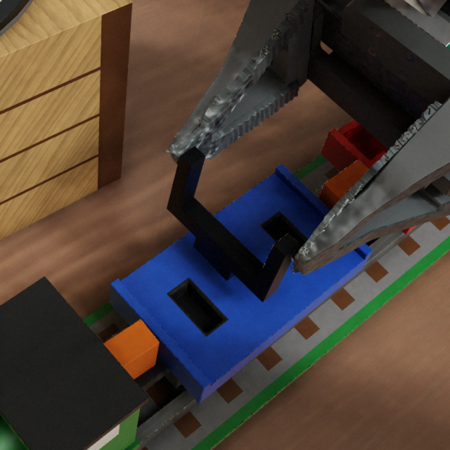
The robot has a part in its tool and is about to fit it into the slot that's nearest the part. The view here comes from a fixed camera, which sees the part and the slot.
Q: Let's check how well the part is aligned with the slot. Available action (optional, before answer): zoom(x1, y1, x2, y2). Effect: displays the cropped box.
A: zoom(90, 130, 330, 370)
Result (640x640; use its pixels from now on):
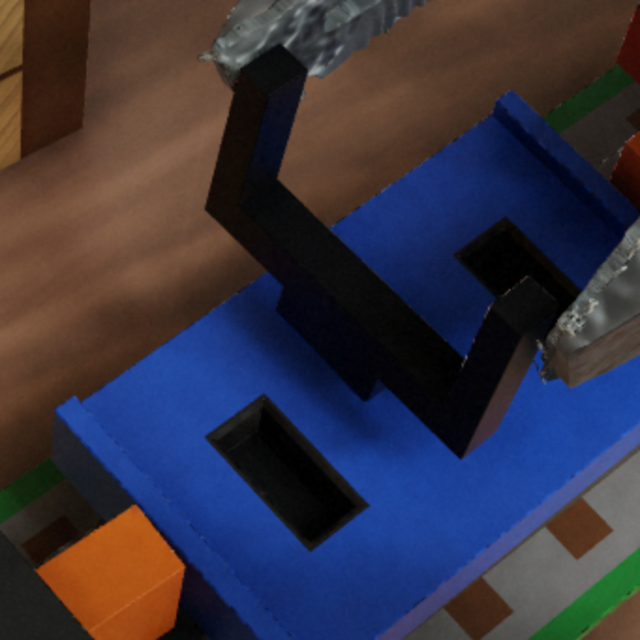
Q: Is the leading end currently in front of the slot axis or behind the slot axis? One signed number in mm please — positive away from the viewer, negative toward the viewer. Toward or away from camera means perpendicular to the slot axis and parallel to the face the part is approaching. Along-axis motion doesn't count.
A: 16
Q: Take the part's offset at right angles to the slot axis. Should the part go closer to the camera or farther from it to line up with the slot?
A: Closer
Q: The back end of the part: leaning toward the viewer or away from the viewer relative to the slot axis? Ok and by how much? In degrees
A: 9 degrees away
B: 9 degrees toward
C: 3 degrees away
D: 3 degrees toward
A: C
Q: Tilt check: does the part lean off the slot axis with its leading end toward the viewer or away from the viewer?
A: Toward
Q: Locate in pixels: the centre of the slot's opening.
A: (286, 471)
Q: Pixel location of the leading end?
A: (336, 349)
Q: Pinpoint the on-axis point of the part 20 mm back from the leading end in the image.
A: (363, 277)
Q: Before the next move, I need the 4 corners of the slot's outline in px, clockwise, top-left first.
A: (214, 438), (263, 401), (359, 504), (310, 542)
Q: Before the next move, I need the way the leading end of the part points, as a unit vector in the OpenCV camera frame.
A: [-0.20, 0.55, 0.81]
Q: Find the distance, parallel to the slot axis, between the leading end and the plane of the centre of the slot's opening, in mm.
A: 11 mm
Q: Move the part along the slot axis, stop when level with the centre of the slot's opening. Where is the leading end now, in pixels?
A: (327, 383)
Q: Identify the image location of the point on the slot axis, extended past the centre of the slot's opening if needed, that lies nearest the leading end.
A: (295, 438)
